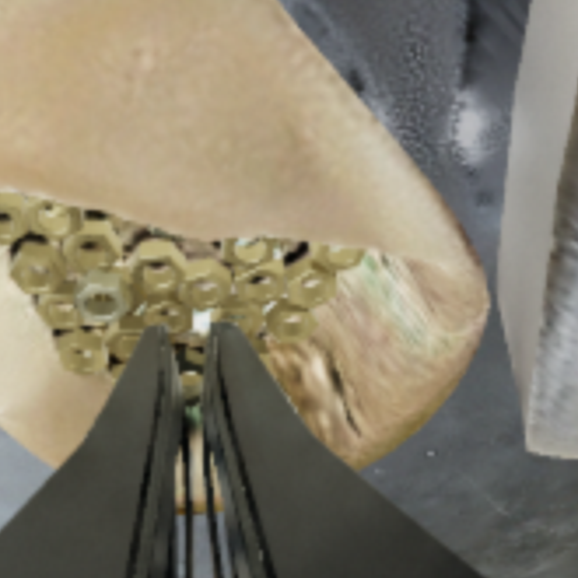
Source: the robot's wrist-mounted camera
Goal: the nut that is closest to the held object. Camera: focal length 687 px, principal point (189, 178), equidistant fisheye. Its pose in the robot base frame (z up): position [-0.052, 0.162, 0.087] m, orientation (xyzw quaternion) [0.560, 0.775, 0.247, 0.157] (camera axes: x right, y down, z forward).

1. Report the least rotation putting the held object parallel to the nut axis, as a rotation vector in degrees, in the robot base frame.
[-6, 17, 0]

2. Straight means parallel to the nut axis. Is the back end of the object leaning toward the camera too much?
Yes

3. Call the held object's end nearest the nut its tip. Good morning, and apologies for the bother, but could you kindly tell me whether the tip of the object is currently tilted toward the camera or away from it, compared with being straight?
Away

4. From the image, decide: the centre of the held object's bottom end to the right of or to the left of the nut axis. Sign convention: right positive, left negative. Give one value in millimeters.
2.7

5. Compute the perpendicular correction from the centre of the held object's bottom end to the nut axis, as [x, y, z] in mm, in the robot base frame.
[0.7, -2.6, 0.0]
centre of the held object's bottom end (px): (188, 371)
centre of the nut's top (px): (169, 320)
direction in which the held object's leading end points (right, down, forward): [-0.03, -0.28, 0.96]
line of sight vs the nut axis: 46 deg

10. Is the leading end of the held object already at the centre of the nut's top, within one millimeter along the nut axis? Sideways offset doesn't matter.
no
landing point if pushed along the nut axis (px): (185, 321)
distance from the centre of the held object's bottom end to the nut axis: 2.7 mm
